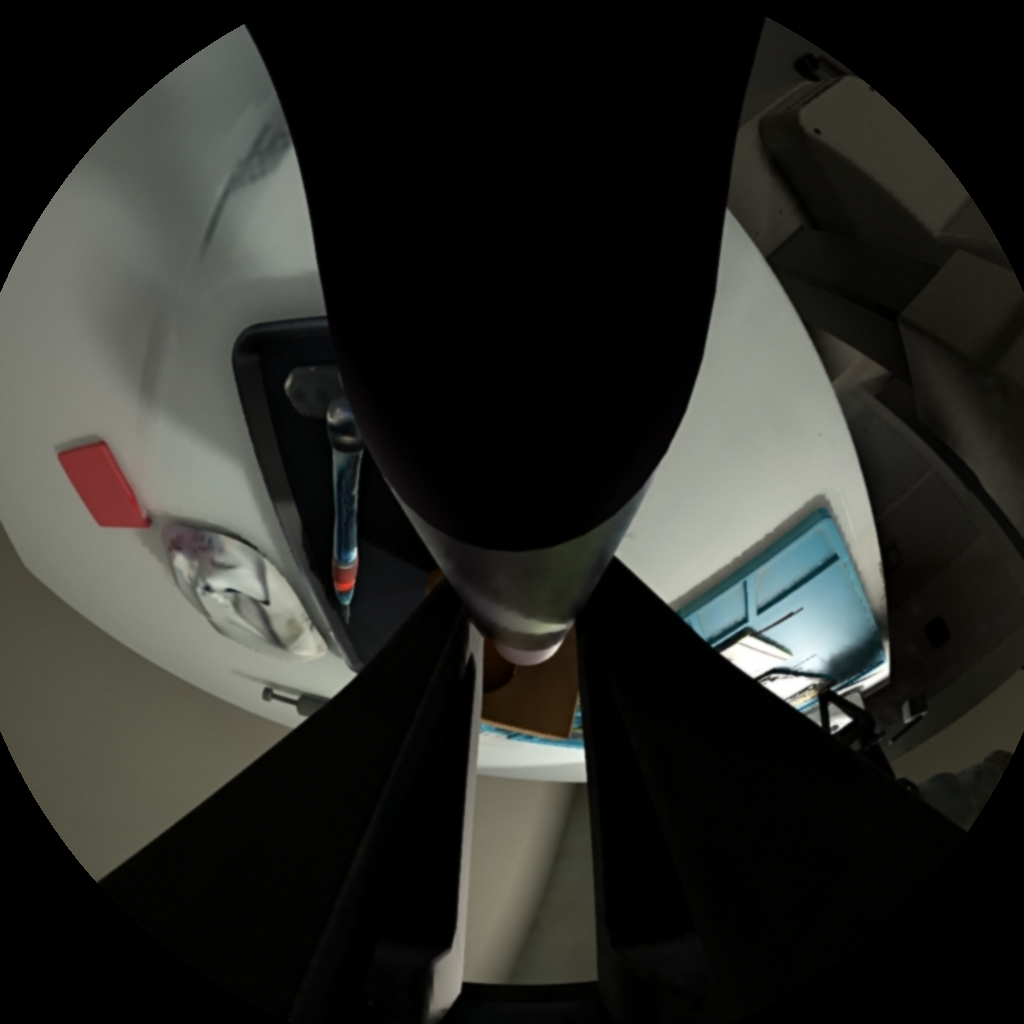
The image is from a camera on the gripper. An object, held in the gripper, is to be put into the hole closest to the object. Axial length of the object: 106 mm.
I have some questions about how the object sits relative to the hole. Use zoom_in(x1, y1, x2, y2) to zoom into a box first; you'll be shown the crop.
zoom_in(330, 370, 710, 750)
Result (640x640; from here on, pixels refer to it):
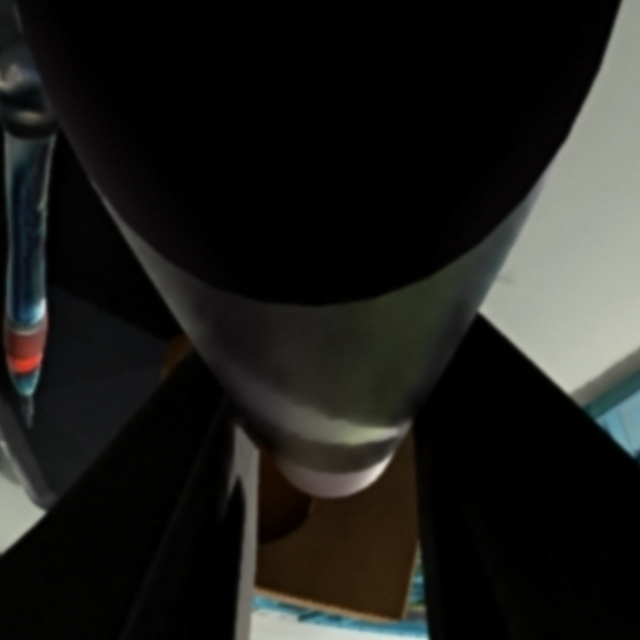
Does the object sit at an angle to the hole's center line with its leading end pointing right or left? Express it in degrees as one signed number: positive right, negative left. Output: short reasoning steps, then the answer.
Leading end at (331, 435)
50 mm back along its center line: (329, 306)
If it were straight, that would be at (416, 231)
The difference has a component of 90.1 px left
At about 14.01 px/mm, that's 90.1 / 14.01 = 6.4 mm
Its tail end leans asin(6.4 / 50) = 7° that way, so its leading end points right
So: 7
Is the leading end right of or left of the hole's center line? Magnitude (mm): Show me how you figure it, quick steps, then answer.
Leading end at (331, 435), hole at (253, 480)
Gap along the axis ≈ 15.8 mm
Pushed straight in, it lands at (319, 463)
Its miss has a component of 66.1 px right
Scale that way ≈ 6.2 px/mm
Offset = 66.1 / 6.2 = 10.7 mm
So: 10.7 mm right
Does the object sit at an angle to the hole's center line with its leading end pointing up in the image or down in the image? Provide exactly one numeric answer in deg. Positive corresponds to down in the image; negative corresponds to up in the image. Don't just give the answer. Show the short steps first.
Leading end at (331, 435)
50 mm back along its center line: (329, 306)
If it were straight, that would be at (416, 231)
The difference has a component of 73.0 px down in the image
At about 12.14 px/mm, that's 73.0 / 12.14 = 6.0 mm
Its tail end leans asin(6.0 / 50) = 7° that way, so its leading end points up in the image
So: -7
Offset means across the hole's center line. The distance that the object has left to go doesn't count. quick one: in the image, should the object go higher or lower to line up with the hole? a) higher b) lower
b
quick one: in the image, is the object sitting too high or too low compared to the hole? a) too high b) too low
a
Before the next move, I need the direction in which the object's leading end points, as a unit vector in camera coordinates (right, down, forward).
[0.04, 0.46, 0.89]
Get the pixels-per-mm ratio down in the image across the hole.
6.0
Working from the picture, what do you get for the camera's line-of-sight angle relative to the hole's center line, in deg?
13
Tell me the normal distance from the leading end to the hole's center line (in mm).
11.1
